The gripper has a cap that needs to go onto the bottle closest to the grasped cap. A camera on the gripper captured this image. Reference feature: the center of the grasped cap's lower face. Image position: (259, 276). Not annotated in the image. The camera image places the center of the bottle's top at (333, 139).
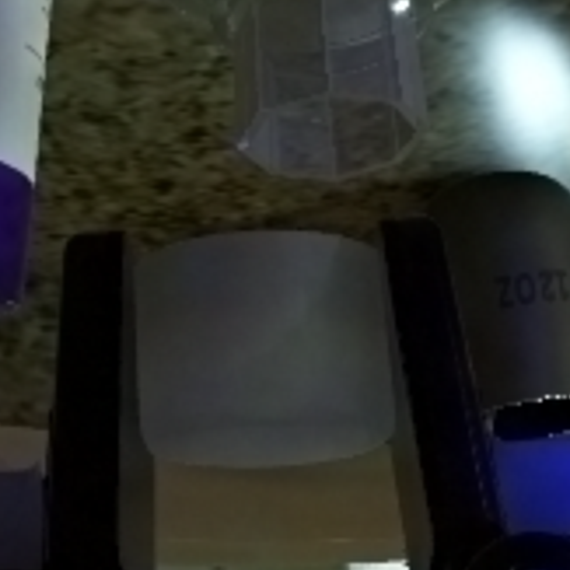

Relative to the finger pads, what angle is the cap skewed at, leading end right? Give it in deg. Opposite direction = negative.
1
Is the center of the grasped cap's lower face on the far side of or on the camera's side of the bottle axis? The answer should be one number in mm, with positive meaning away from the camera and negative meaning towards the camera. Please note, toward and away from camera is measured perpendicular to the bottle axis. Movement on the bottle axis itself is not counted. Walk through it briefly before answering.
Leading end at (259, 276), bottle at (333, 139)
Gap along the axis ≈ 17.9 mm
Pushed straight on, it lands at (251, 134)
Its miss has a component of 10.8 px towards the camera
Scale that way ≈ 4.02 px/mm
Offset = 10.8 / 4.02 = 2.7 mm
So: -2.7
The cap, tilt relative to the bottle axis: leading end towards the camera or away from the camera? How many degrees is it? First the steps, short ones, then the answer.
Leading end at (259, 276)
10 mm back along its center line: (264, 363)
If it were straight, that would be at (264, 362)
The difference has a component of 0.8 px away from the camera
At about 2.79 px/mm, that's 0.8 / 2.79 = 0.3 mm
Its tail end leans asin(0.3 / 10) = 2° that way, so its leading end points towards the camera
So: towards, 2°
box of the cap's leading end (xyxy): [130, 228, 388, 315]
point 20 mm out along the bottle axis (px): (348, 296)
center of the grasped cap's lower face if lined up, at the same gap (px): (347, 278)
